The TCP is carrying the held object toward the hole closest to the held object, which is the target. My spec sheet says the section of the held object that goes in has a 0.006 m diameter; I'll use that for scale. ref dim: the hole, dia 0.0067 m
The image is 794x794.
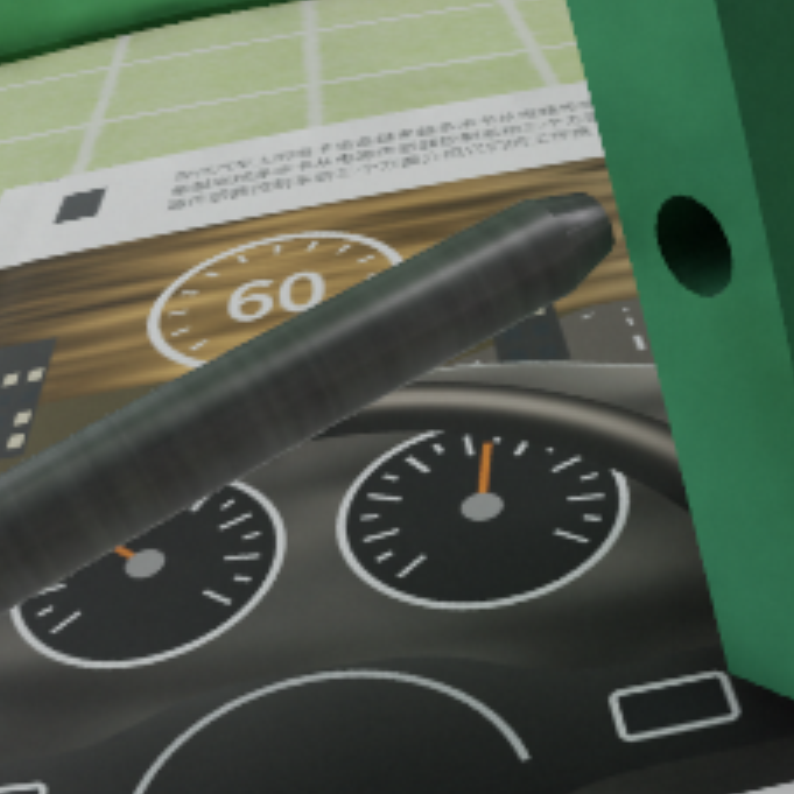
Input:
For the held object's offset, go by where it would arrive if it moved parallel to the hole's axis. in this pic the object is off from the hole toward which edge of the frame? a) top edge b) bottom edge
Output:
a

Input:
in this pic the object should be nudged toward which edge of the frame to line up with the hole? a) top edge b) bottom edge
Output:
b

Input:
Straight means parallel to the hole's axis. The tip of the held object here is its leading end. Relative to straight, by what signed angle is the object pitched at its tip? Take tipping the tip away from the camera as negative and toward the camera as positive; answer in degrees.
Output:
+3.9°

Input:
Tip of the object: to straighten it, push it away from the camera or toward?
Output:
Away

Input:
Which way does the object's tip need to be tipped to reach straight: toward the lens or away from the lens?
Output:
Away from the lens, by 3.9°.

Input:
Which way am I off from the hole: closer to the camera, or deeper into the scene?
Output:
Closer to the camera.

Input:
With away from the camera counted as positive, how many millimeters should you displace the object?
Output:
1.2 mm

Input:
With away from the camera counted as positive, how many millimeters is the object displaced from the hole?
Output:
-1.2 mm

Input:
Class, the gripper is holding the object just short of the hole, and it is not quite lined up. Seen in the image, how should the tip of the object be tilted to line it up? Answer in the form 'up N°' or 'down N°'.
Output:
down 2.5°

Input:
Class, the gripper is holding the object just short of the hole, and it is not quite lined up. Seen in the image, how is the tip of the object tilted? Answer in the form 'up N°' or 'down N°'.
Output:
up 2.5°
